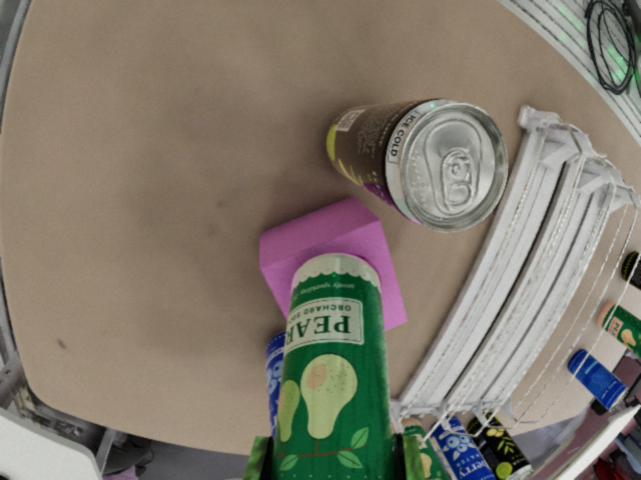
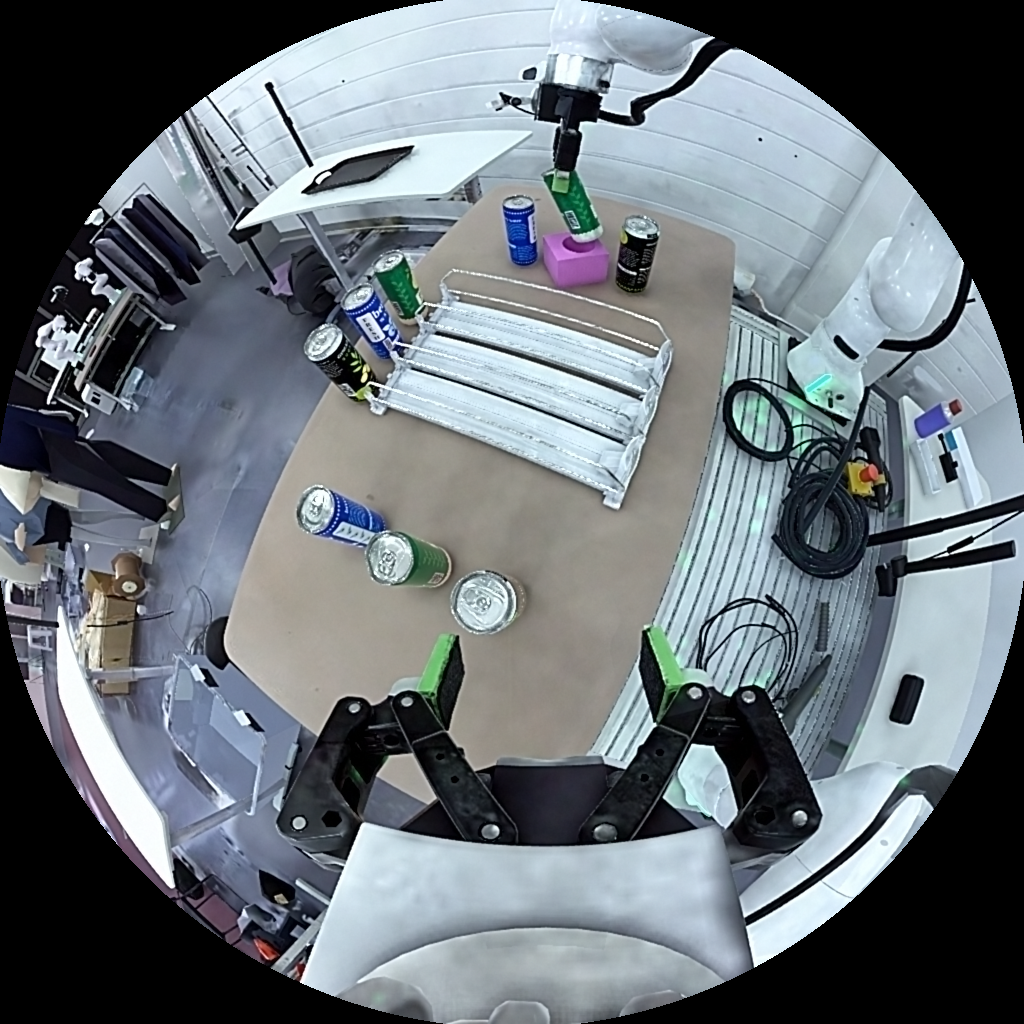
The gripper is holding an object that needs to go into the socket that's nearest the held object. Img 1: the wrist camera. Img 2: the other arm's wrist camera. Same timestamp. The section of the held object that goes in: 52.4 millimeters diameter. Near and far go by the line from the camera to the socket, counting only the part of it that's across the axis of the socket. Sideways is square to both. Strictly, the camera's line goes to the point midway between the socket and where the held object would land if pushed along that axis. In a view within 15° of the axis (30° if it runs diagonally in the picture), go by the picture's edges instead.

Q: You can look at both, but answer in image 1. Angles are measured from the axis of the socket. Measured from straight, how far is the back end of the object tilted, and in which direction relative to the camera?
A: 17°, away from the camera

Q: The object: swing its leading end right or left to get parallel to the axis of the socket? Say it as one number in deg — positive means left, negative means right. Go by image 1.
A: +20

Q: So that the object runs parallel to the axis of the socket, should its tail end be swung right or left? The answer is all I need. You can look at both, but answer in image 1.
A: Right

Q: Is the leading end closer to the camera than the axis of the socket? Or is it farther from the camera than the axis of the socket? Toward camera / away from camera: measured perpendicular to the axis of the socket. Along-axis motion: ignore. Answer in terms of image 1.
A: Closer

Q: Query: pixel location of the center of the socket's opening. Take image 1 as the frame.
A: x=342, y=291

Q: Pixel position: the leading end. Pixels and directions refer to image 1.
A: x=336, y=278

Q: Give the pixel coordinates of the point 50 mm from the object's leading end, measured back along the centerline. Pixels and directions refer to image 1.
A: x=335, y=352

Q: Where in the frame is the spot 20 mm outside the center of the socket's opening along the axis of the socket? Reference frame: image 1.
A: x=350, y=307

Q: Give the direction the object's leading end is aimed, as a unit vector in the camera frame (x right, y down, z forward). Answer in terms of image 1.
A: [0.04, -0.69, 0.72]

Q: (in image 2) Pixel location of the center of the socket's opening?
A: x=578, y=243

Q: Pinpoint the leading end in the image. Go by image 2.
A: x=589, y=236

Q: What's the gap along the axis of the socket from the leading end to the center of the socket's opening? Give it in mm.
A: 12.0 mm

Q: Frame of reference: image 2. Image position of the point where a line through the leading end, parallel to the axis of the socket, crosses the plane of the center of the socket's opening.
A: x=588, y=242

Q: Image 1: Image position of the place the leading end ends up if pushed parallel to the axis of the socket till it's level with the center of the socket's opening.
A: x=331, y=269

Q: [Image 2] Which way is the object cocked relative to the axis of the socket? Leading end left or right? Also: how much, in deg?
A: Right, 23°
